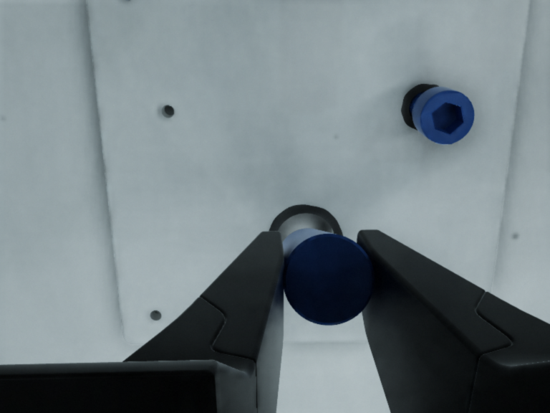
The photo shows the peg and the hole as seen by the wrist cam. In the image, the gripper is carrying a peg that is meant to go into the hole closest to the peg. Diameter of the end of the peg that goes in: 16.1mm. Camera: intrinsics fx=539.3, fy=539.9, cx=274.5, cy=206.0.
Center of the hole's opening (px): [305, 241]
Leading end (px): [307, 258]
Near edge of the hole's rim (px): [300, 213]
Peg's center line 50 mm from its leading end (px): [329, 278]
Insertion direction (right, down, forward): [-0.01, -0.31, 0.95]
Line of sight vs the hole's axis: 22 deg

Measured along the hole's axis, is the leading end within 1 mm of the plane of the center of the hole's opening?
No
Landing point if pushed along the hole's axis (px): [304, 241]

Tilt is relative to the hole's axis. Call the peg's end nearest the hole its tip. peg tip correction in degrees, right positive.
4

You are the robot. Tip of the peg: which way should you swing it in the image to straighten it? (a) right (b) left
a

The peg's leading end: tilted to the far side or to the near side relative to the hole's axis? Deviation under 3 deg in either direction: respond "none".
Far side

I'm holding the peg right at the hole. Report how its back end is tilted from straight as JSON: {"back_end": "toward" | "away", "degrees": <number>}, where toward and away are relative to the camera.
{"back_end": "toward", "degrees": 19}

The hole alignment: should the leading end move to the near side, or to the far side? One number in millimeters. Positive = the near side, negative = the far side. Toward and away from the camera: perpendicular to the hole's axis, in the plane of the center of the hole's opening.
-0.1
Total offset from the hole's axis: 0.2 mm
